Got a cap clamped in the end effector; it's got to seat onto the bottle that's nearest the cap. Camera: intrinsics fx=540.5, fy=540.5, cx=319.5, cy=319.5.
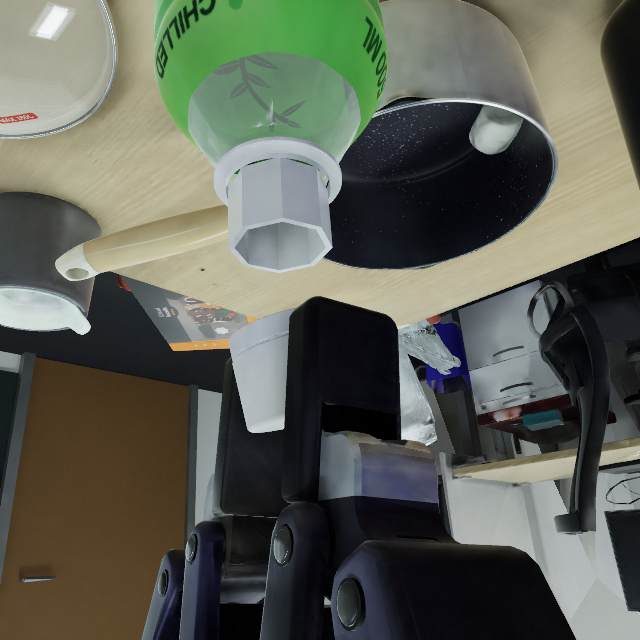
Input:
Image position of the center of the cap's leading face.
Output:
(293, 326)
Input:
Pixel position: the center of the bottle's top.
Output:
(280, 247)
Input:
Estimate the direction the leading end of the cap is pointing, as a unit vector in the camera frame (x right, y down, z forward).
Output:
[-0.25, -0.94, 0.25]
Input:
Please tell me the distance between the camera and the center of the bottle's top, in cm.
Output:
13.1 cm
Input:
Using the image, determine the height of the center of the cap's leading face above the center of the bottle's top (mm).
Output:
20.4
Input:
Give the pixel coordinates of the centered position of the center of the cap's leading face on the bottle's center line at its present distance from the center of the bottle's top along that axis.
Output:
(284, 326)
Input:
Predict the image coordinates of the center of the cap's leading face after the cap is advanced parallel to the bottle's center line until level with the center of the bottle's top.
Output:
(289, 248)
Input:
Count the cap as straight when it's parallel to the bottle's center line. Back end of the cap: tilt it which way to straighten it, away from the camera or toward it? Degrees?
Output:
Toward the camera, 7.9°
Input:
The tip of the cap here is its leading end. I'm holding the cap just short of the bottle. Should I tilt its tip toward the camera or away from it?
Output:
Away from the camera.
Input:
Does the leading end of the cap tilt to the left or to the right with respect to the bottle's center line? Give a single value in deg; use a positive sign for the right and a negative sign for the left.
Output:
-10.8
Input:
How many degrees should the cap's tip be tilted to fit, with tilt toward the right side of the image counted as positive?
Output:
10.8°
